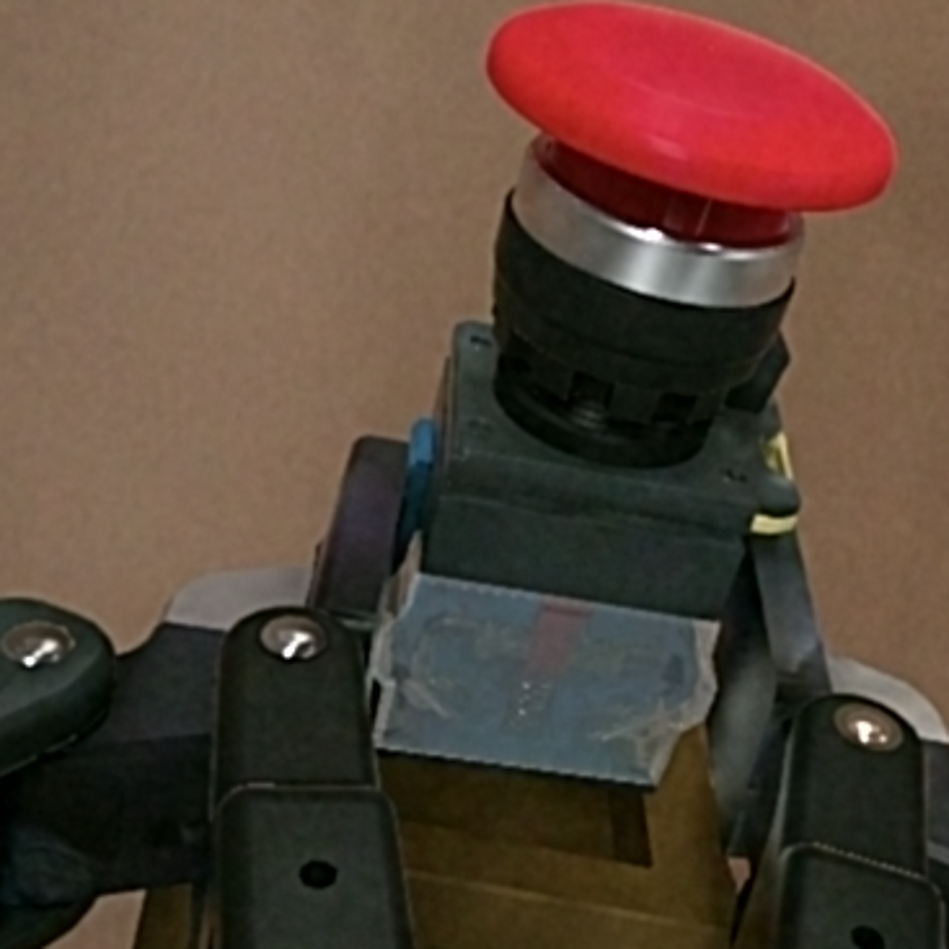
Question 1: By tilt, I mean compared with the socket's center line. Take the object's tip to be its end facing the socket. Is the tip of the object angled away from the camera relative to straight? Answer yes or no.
yes
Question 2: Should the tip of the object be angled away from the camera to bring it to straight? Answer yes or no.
no
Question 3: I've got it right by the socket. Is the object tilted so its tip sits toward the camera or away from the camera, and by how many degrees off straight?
Tip away from the camera, 10°
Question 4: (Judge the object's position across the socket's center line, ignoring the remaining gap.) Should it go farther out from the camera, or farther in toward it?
Farther out from the camera, 2.6 mm.
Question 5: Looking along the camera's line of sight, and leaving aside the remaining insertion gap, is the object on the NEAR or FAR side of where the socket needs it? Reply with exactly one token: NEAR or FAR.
NEAR
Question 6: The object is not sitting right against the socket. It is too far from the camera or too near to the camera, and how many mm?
Too near to the camera, by 2.6 mm.
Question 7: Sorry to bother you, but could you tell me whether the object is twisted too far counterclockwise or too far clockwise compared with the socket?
Counterclockwise
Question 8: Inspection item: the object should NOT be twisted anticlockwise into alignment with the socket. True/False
True
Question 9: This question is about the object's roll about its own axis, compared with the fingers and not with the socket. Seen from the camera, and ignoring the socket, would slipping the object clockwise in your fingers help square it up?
Yes
